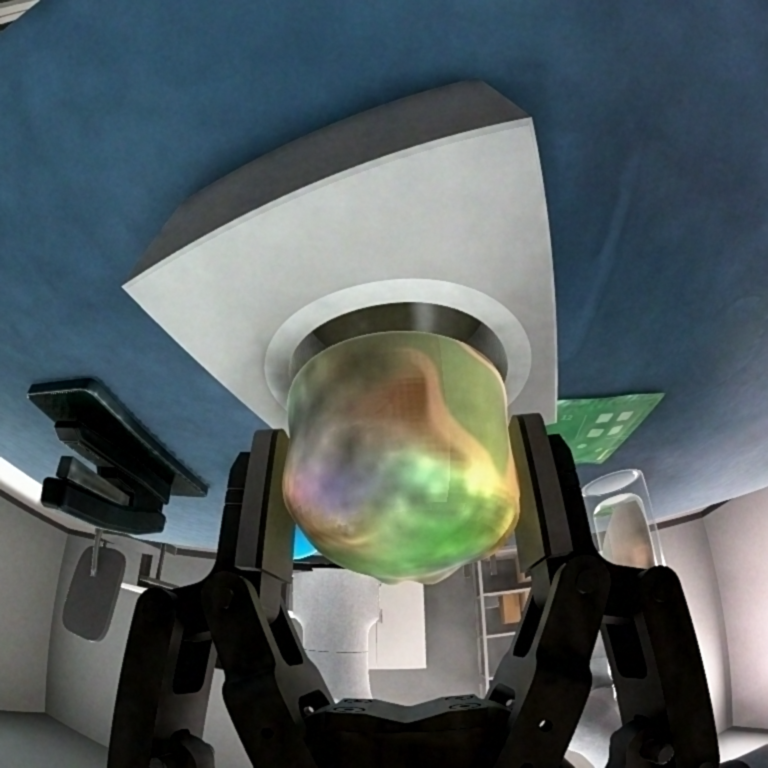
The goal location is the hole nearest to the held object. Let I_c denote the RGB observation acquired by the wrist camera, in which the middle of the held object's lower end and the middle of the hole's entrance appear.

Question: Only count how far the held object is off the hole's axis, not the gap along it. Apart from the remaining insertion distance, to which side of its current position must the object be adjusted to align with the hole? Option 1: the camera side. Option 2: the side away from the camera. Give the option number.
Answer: 1

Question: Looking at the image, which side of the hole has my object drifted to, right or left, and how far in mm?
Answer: Left, 1 mm

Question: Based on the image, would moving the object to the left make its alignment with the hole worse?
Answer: Yes

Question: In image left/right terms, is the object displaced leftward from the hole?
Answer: Yes
